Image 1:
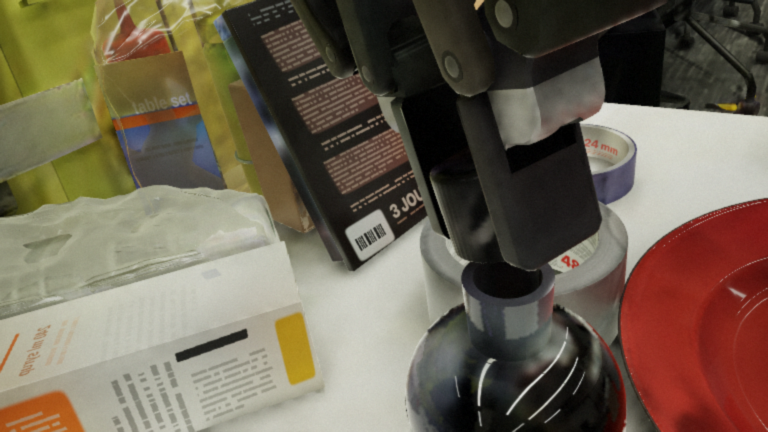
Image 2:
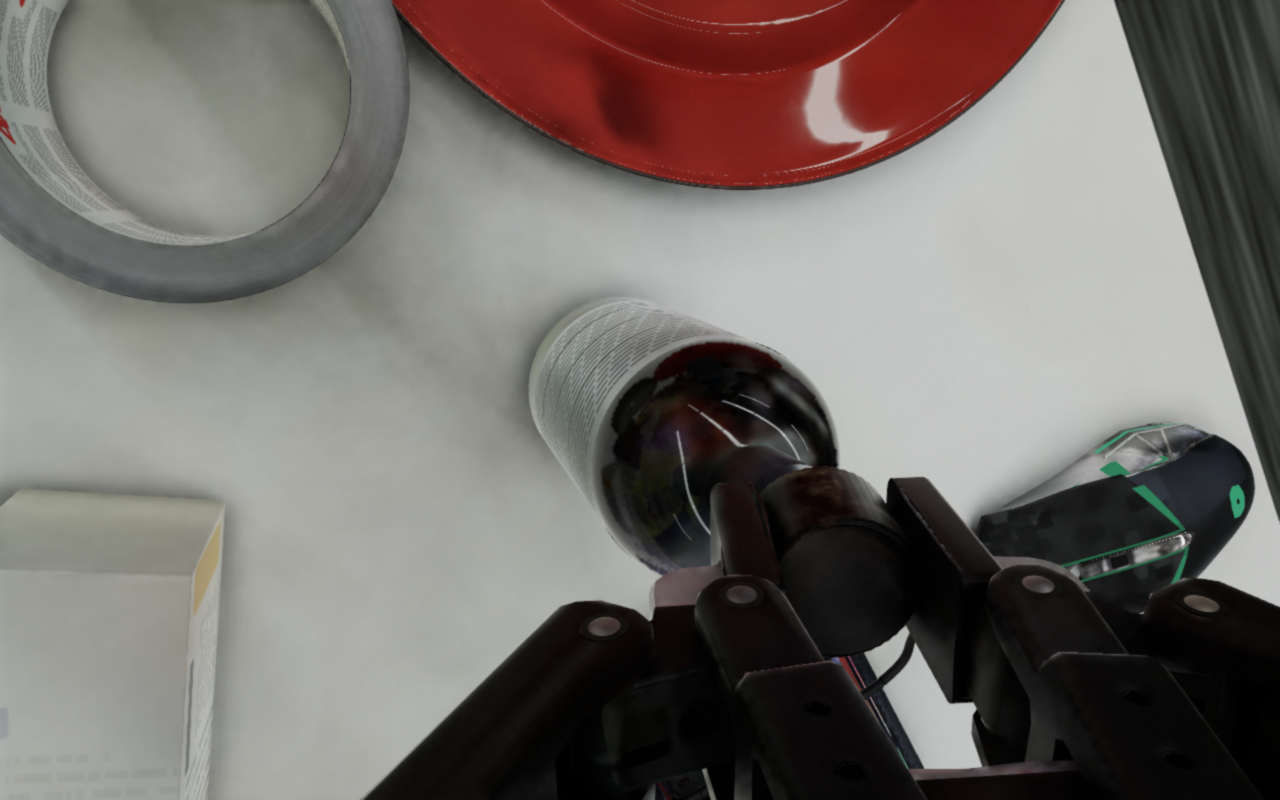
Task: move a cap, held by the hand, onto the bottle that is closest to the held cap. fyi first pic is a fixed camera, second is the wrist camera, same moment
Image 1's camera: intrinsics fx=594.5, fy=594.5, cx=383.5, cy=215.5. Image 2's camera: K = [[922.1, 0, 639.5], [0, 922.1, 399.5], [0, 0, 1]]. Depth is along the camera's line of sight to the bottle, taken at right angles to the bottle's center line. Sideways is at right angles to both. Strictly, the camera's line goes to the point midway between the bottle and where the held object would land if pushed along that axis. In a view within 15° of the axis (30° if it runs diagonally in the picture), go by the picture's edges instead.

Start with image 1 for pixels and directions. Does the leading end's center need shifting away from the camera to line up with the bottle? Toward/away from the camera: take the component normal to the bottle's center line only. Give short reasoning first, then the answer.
Image 1: leading end at [509, 233], bottle at [507, 276]
Image 2: leading end at [815, 532], bottle at [790, 519]
Let g be the gap along the axis, d the offset away from image 1's camera, and s the offset to the right in image 1
s ≈ 1.0 mm
In image 1 it looks 9.9 mm out along the axis: 0.79 g + 0.61 d = 9.9
In image 2 it looks 5.0 mm out along the axis: 0.54 g - 0.84 d - 0.08 s = 5.0
Solving: g = 11.5 mm, d = 1.3 mm
So: No

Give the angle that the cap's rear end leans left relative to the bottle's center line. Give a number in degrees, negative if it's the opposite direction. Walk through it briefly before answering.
Leading end at [509, 233]
10 mm back along its center line: [496, 195]
If it were straight, that would be at [508, 196]
The difference has a component of 11.2 px left
At about 4.52 px/mm, that's 11.2 / 4.52 = 2.5 mm
Its rear end leans asin(2.5 / 10) = 14° that way, so its leading end points right
So: 14

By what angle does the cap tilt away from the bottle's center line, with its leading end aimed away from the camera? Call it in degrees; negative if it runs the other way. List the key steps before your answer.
Leading end at [509, 233]
10 mm back along its center line: [496, 195]
If it were straight, that would be at [508, 196]
The difference has a component of 3.0 px away from the camera
At about 2.24 px/mm, that's 3.0 / 2.24 = 1.3 mm
Its rear end leans asin(1.3 / 10) = 7° that way, so its leading end points towards the camera
So: -7

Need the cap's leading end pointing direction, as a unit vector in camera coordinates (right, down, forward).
[0.36, 0.87, 0.33]

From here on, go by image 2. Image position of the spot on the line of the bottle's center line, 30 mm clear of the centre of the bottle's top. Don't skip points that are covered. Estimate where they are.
[870, 581]

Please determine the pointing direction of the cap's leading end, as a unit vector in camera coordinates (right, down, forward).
[-0.03, -0.35, 0.94]

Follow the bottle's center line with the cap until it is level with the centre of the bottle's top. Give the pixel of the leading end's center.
[788, 511]

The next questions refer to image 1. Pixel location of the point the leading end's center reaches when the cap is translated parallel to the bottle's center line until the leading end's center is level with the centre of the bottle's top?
[511, 272]
